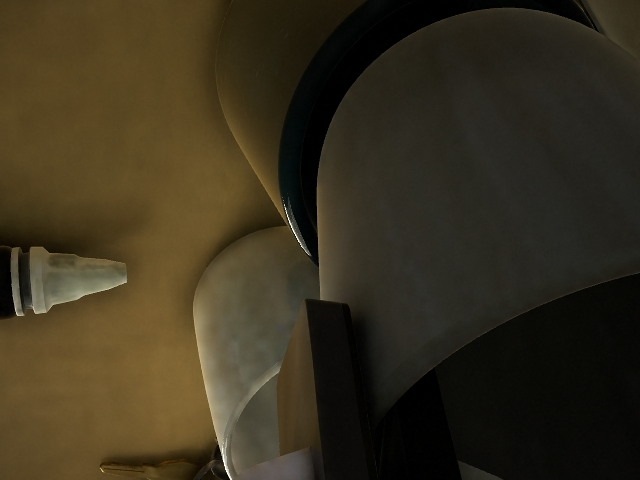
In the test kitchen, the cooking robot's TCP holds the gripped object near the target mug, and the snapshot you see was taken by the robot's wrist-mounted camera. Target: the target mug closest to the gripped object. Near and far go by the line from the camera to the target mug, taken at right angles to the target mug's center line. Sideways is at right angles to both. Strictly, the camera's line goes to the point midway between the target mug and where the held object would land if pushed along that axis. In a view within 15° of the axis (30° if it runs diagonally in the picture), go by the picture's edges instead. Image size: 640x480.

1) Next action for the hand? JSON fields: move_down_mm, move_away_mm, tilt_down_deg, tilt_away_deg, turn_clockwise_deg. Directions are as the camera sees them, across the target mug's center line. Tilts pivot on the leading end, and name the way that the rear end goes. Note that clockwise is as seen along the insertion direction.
{"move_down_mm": 2.5, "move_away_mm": 5.8, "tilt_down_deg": -15, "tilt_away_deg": 2, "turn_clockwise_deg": 0}
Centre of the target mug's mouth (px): (456, 154)
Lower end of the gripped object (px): (475, 157)
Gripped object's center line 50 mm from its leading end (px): (547, 304)
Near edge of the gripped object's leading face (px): (364, 66)
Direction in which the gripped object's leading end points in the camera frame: [-0.10, -0.64, 0.76]
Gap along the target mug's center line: 14.9 mm
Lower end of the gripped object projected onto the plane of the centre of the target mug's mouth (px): (448, 136)
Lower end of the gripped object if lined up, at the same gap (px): (483, 177)
